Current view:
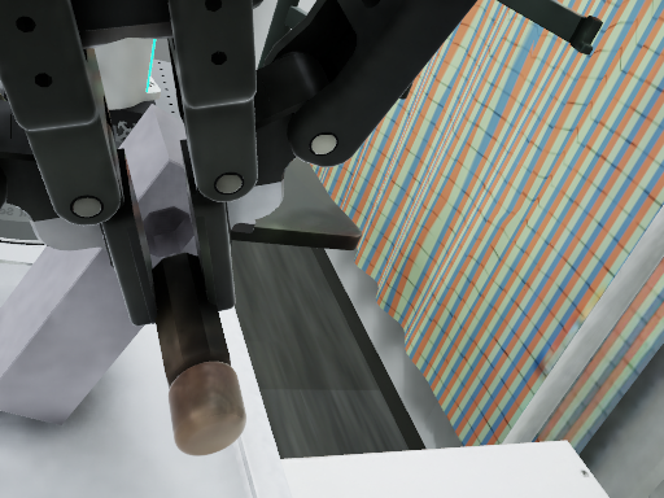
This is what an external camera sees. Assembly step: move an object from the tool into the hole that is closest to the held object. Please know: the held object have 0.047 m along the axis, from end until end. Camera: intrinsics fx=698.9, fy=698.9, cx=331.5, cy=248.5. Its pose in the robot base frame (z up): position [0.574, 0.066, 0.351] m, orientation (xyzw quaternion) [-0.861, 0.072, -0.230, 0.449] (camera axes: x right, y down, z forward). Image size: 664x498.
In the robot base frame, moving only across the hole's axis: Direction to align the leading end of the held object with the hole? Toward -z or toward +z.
-z
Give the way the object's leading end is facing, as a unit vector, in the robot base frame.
[-0.05, 0.99, 0.16]
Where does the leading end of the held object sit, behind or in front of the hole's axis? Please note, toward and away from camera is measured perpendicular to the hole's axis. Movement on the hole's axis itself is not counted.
In front
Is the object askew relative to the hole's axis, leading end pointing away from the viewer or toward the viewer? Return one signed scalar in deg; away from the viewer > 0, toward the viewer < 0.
-10
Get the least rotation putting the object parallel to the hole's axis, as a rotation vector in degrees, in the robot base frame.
[-9, 0, -3]
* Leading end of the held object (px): (176, 269)
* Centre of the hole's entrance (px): (166, 232)
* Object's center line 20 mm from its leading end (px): (192, 333)
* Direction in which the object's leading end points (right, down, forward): [-0.32, -0.71, 0.63]
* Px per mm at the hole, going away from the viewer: 3.0
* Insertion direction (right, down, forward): [-0.33, -0.59, 0.74]
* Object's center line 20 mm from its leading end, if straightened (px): (190, 323)
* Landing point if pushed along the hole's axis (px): (164, 225)
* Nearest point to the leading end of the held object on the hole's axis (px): (178, 276)
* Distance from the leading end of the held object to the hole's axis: 2.3 mm
